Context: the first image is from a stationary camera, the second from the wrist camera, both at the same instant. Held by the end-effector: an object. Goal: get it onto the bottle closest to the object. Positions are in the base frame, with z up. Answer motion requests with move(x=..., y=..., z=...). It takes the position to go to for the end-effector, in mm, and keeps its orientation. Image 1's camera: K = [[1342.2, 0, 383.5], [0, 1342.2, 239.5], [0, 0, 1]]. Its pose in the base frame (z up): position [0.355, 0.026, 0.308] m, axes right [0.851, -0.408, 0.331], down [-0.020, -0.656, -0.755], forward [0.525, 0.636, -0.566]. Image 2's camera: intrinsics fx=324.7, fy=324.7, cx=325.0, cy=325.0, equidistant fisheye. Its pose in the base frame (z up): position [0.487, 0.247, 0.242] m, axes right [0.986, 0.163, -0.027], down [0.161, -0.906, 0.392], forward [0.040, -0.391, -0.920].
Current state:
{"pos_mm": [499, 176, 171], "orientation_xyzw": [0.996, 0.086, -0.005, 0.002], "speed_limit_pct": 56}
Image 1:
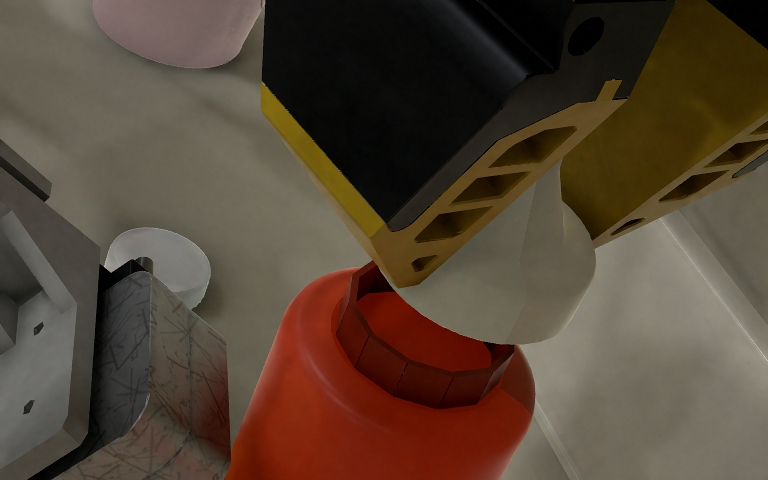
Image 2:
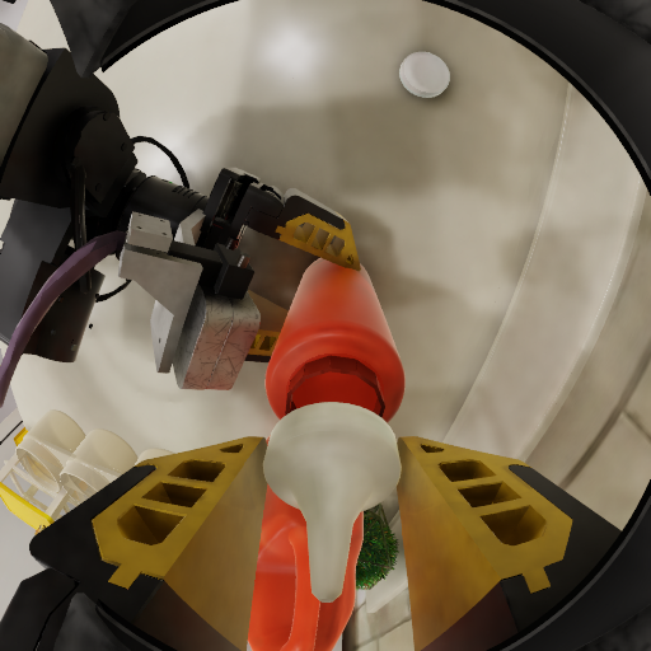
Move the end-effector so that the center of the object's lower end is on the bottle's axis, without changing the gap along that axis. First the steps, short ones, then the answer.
Now at [499, 176, 171]
Move by [0, 5, 0]
x: 499 + 0 = 499
y: 176 + 5 = 181
z: 171 + 0 = 171
Final answer: move(x=499, y=181, z=171)
